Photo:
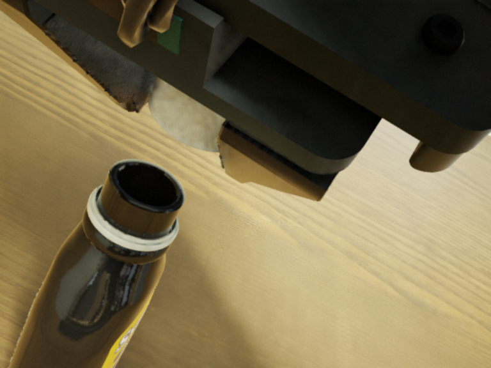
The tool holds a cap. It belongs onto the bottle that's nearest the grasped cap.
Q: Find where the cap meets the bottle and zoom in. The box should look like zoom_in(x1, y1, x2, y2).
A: zoom_in(90, 40, 310, 260)
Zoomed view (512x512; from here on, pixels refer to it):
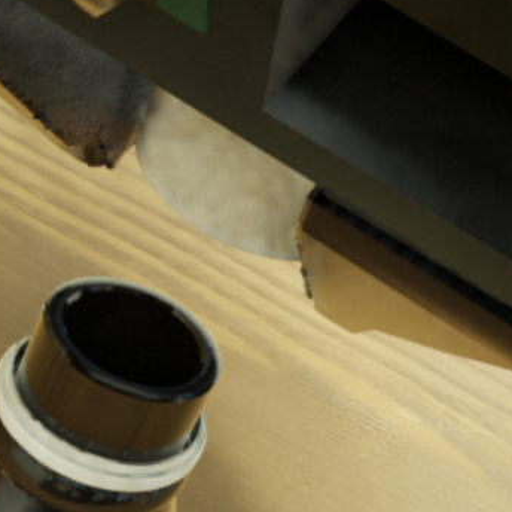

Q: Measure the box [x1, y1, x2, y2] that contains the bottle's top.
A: [44, 274, 222, 398]

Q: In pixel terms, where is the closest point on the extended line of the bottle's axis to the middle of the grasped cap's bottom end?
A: [219, 151]

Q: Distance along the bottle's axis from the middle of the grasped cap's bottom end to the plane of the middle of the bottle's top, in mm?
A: 30 mm

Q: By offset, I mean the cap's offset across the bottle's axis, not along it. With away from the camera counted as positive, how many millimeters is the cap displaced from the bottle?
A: -2 mm

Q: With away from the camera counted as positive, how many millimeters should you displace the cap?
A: 2 mm

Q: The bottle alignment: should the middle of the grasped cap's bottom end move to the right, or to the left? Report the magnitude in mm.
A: left, 5 mm

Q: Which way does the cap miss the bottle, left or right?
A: right

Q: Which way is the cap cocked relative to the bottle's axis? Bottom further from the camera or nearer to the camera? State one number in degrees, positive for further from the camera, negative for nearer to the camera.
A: 7

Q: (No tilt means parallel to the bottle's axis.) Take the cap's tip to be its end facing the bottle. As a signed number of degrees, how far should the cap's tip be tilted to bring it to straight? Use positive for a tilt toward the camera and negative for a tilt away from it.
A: +7°

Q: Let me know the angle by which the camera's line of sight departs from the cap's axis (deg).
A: 55°

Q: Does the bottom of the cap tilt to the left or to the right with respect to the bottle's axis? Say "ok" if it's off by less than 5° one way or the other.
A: ok

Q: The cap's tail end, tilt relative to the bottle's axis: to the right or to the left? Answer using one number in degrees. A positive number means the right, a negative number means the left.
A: -1

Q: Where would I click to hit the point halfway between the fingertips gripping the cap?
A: [240, 214]

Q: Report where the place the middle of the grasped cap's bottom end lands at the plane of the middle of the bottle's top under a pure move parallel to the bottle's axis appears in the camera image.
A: [167, 357]

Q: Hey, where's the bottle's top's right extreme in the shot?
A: [221, 374]

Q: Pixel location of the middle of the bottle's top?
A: [135, 334]

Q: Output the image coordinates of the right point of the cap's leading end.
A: [367, 227]

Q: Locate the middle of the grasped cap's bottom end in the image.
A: [254, 175]
